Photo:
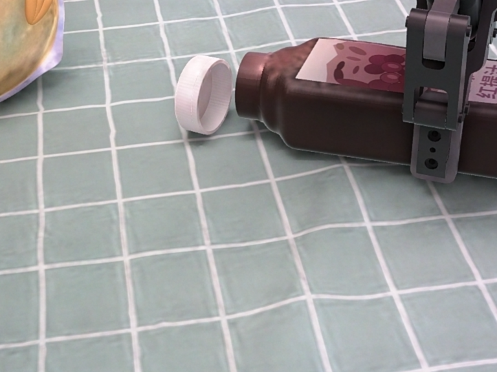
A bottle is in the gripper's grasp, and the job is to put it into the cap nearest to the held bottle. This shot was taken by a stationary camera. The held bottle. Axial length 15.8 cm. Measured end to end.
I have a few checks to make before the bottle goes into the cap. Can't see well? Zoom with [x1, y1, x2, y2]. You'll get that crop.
[130, 0, 410, 280]
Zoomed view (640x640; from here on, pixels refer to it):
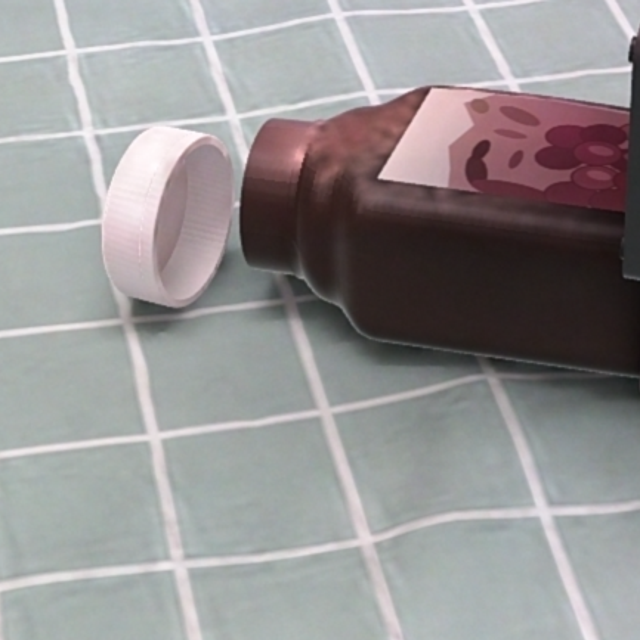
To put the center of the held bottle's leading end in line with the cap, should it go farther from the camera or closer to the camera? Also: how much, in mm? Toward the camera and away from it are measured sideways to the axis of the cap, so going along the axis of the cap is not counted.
closer, 10 mm
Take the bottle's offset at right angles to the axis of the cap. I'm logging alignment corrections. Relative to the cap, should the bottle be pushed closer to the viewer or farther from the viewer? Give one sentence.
It should be pushed closer to the viewer.
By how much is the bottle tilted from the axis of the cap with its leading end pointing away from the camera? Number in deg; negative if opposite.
-6
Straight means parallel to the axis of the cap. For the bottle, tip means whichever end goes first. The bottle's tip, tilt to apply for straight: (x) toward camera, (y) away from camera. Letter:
y
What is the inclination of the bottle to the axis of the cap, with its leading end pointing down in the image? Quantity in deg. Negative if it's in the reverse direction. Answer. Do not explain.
5
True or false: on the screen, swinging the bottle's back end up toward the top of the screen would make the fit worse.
True
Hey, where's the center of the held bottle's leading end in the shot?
[265, 193]
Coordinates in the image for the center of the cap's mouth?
[194, 222]
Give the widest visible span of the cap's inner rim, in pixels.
158 px
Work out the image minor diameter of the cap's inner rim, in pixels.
69 px
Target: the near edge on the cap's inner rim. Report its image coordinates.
[159, 214]
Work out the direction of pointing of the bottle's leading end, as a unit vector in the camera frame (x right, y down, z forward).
[-0.94, -0.15, 0.30]
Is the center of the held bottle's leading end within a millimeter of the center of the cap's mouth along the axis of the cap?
no
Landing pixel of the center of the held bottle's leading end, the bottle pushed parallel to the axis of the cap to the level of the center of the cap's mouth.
[222, 184]
